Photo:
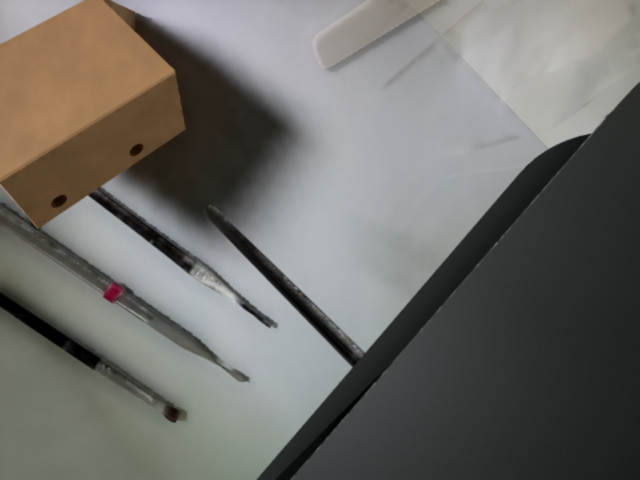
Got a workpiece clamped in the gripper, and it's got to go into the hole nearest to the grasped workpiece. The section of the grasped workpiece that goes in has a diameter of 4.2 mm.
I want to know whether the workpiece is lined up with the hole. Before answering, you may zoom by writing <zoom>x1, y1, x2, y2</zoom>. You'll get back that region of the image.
<zoom>70, 70, 340, 340</zoom>
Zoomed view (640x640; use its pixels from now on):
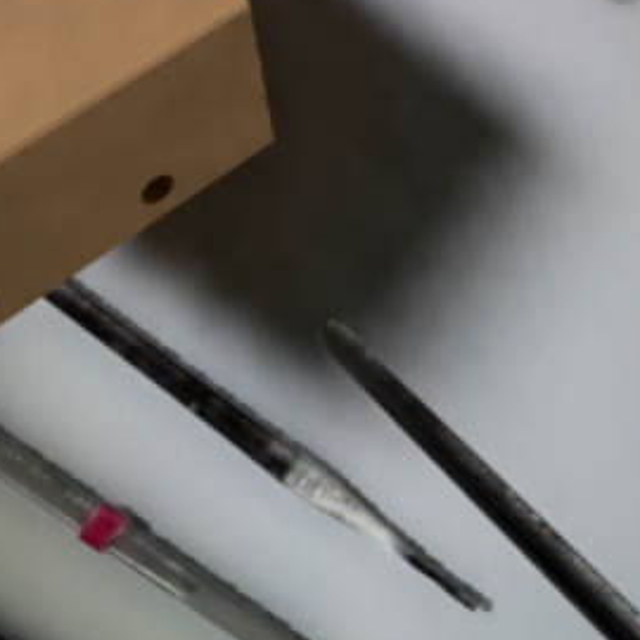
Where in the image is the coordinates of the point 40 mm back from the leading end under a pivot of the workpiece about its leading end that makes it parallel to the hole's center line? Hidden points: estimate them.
(550, 560)
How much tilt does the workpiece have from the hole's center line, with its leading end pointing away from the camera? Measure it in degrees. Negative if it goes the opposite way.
11
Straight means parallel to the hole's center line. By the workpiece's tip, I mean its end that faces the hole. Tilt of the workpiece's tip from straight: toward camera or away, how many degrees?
Away, 11°
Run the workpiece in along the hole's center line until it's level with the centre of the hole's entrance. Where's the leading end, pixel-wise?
(147, 145)
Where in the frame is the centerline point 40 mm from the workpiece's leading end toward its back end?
(542, 545)
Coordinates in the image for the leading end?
(324, 327)
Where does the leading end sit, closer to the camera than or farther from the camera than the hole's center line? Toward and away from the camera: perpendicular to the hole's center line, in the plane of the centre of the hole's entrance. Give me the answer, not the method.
closer
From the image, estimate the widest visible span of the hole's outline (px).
39 px
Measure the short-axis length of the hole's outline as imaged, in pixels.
21 px
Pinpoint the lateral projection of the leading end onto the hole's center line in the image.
(325, 364)
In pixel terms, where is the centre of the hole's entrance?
(157, 189)
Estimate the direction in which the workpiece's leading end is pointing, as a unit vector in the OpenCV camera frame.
[-0.68, -0.62, 0.39]
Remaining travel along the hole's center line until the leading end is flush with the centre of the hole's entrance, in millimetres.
34.6 mm
